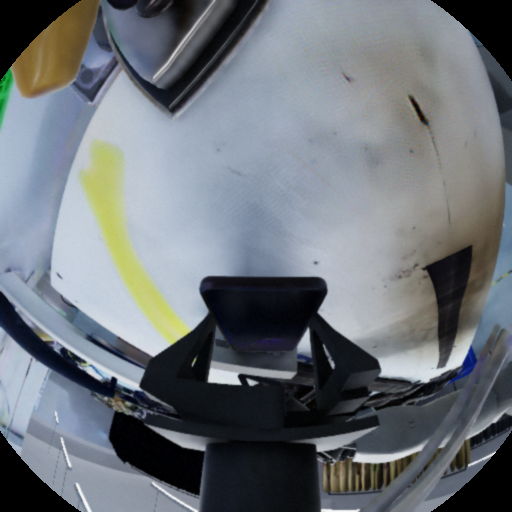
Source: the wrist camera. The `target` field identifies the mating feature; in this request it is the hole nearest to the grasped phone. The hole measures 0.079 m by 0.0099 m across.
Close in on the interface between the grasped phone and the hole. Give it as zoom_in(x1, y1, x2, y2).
zoom_in(190, 190, 360, 360)
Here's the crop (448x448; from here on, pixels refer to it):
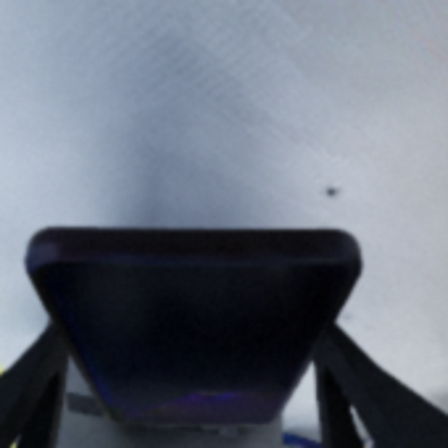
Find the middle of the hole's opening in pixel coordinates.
x=145, y=414
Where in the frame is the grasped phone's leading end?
x=191, y=418
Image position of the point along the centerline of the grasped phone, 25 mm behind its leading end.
x=191, y=405
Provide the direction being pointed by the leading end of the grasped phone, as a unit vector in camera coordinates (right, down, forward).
[0.02, 0.62, 0.79]
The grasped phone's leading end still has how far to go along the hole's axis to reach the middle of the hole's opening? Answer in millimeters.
Can't tell exactly from this far: roughly 1 to 30 mm. A closer look would help.
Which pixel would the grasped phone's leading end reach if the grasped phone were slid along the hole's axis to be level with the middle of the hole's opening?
x=189, y=423
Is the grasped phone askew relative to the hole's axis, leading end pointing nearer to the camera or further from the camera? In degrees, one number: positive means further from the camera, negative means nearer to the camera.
12
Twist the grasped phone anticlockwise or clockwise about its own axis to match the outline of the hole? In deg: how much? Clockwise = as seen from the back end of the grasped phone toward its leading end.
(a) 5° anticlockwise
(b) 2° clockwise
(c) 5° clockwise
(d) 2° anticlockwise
c
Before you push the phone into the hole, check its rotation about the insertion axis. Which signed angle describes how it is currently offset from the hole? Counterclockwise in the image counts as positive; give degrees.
+5°
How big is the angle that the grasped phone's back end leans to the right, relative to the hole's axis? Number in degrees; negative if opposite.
-6
